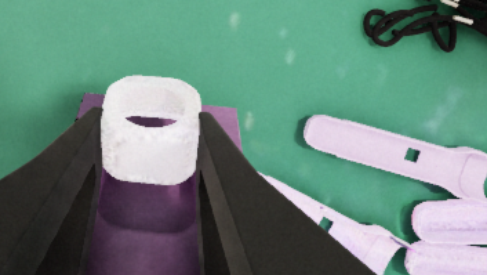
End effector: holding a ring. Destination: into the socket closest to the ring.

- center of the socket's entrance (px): (148, 186)
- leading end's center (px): (150, 145)
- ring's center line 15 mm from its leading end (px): (151, 105)
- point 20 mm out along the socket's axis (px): (152, 136)
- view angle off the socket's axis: 39°
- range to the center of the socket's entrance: 13.1 cm
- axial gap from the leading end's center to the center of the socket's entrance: 12 mm
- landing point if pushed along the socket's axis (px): (147, 174)
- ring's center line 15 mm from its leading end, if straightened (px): (153, 105)
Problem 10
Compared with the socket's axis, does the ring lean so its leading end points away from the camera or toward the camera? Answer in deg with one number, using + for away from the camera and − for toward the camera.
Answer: 0
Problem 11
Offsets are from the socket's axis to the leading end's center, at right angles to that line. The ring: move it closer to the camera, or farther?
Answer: Closer
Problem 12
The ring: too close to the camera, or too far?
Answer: Too far
